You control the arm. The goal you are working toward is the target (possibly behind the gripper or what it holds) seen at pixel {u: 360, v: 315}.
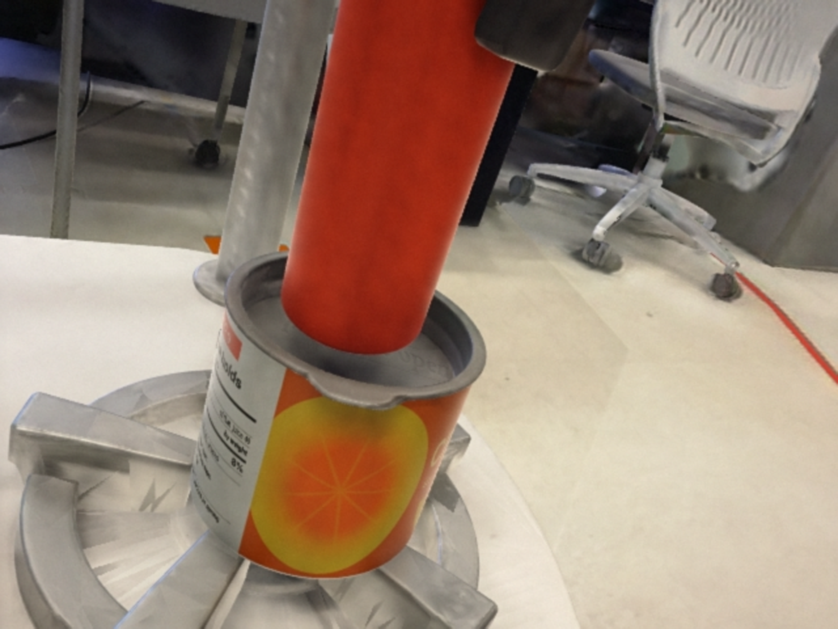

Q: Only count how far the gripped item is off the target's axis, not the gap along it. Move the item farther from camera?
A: Yes

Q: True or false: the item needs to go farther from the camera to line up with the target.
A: True

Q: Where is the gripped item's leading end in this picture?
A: (351, 311)

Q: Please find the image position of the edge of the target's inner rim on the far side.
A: (375, 267)

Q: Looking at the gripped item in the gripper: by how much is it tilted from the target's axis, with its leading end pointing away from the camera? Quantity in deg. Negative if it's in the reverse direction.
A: 7.2

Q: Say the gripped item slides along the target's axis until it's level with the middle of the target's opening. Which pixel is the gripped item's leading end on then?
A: (348, 321)

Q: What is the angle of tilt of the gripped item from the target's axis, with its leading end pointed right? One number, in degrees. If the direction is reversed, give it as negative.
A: 1.8

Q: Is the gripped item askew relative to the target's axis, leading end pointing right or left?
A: Right

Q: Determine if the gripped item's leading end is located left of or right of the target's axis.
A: Left

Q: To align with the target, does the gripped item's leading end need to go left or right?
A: Right

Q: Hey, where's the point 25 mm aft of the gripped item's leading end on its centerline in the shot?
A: (376, 221)
